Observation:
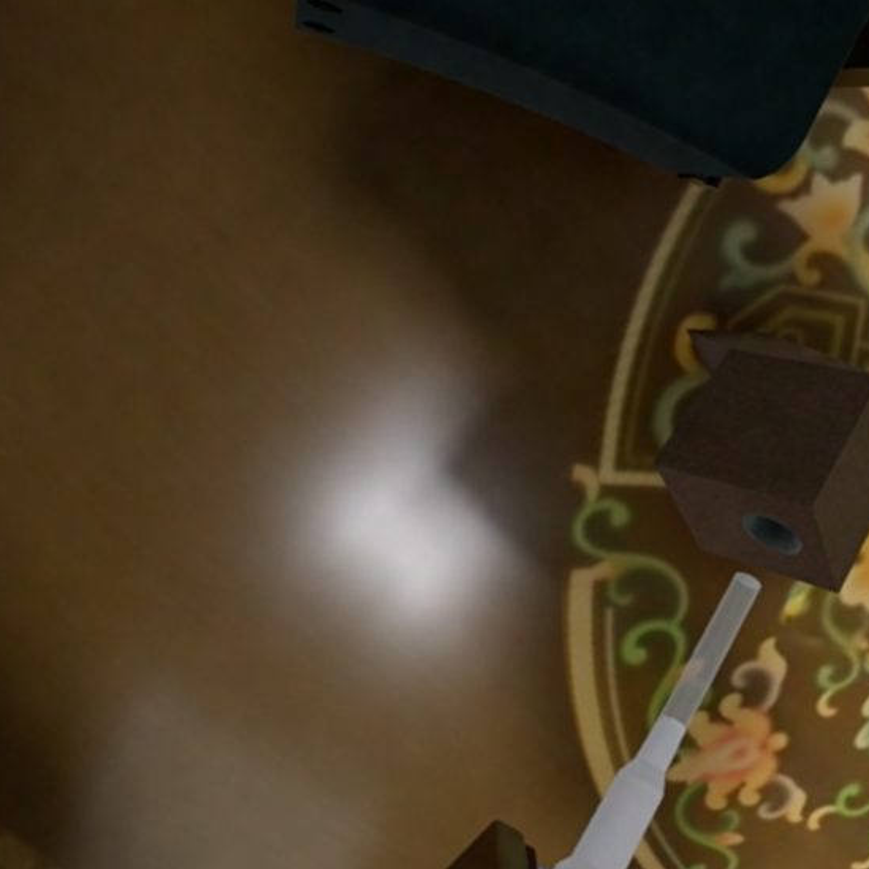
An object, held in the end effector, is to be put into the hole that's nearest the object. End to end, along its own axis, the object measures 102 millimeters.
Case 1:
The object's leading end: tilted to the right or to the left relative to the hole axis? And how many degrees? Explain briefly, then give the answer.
Leading end at (747, 580)
50 mm back along its center line: (604, 851)
If it were straight, that would be at (597, 848)
The difference has a component of 7.4 px to the right
At about 6.58 px/mm, that's 7.4 / 6.58 = 1.1 mm
Its back end leans asin(1.1 / 50) = 1° that way, so its leading end points to the left
So: 1° left
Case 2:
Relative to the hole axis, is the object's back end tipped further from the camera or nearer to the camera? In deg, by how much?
2° nearer
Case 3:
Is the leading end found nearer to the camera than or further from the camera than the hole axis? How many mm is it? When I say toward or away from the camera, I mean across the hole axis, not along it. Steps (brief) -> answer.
Leading end at (747, 580), hole at (771, 533)
Gap along the axis ≈ 14.1 mm
Pushed straight in, it lands at (784, 515)
Its miss has a component of 22.7 px nearer to the camera
Scale that way ≈ 2.47 px/mm
Offset = 22.7 / 2.47 = 9.2 mm
So: 9.2 mm nearer
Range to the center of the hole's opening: 14.5 cm
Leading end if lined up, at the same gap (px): (736, 596)
